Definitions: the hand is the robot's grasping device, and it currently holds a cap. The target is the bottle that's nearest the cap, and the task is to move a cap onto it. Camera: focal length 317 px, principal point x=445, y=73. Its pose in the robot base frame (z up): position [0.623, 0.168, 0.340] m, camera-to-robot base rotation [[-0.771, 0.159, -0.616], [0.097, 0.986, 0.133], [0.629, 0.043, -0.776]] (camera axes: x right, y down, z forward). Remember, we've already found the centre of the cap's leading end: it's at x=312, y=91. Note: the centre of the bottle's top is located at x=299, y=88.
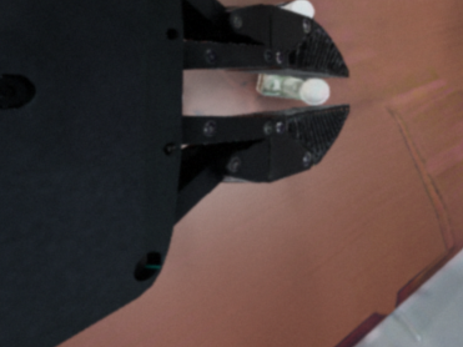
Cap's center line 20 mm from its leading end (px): x=314, y=91
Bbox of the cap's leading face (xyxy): [299, 79, 325, 104]
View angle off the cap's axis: 2 deg
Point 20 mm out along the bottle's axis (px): x=308, y=90
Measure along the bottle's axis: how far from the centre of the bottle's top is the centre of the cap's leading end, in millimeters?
Unclear from this far: about 21 to 47 mm. A closer look would help.
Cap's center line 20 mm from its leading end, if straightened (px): x=322, y=94
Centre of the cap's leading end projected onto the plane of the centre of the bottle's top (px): x=300, y=88
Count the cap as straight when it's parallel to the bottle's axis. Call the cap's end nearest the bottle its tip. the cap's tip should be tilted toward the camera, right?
yes
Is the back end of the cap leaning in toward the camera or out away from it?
toward
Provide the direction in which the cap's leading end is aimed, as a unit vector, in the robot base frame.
[-0.22, 0.13, -0.97]
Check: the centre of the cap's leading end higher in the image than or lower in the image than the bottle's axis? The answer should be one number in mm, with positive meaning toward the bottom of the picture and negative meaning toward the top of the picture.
-0.2
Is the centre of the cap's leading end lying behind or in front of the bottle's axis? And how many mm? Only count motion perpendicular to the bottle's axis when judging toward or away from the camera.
0.4 mm behind
